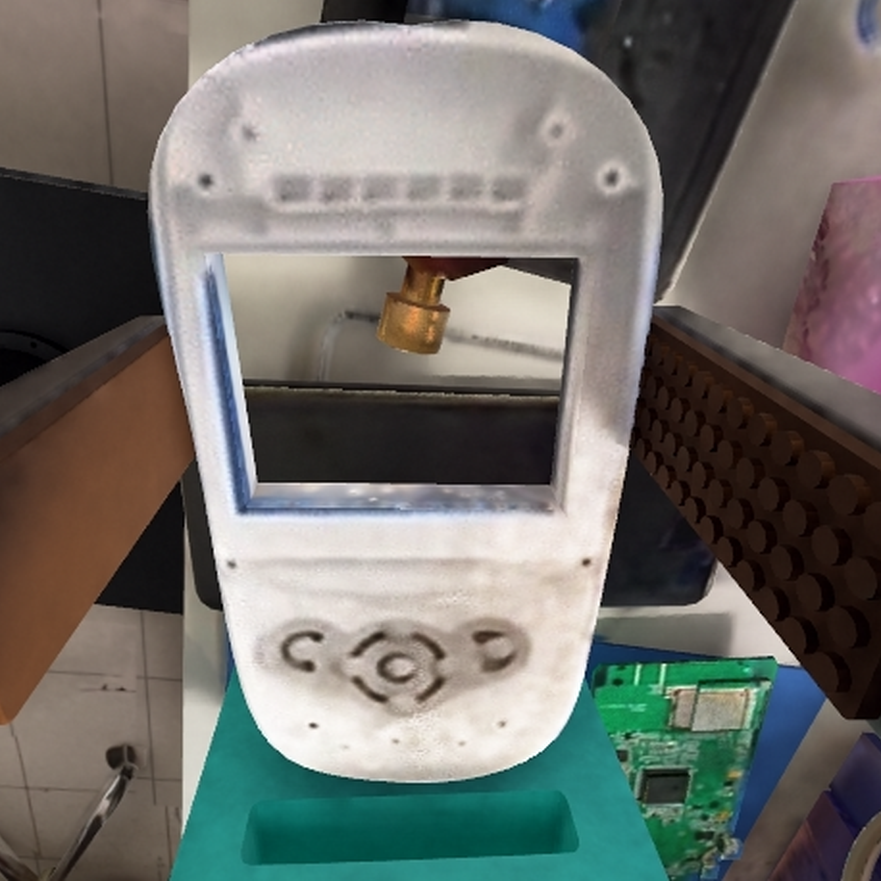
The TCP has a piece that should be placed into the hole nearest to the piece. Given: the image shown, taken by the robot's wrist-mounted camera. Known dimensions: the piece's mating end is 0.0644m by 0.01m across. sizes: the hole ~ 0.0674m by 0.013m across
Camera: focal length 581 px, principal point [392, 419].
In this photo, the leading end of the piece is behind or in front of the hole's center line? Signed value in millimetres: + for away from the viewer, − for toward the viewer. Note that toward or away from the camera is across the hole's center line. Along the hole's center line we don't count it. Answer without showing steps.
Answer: +6.7

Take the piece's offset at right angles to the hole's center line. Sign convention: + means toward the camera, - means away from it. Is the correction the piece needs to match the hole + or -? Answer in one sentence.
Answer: The correction is +.

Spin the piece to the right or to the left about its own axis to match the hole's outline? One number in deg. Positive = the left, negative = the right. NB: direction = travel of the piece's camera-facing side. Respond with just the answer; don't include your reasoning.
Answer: -2

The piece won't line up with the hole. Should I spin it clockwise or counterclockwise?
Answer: Spin it 2° counterclockwise.

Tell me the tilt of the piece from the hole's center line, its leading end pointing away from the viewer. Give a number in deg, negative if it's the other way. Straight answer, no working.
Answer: +1

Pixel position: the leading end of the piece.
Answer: [412, 764]

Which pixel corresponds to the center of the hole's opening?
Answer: [409, 826]

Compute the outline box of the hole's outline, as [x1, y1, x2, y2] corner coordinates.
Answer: [237, 789, 583, 866]

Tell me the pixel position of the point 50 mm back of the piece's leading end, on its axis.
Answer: [411, 569]

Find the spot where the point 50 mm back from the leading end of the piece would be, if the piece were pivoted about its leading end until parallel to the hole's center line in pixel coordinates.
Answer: [408, 565]

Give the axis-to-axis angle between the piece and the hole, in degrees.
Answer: 1°
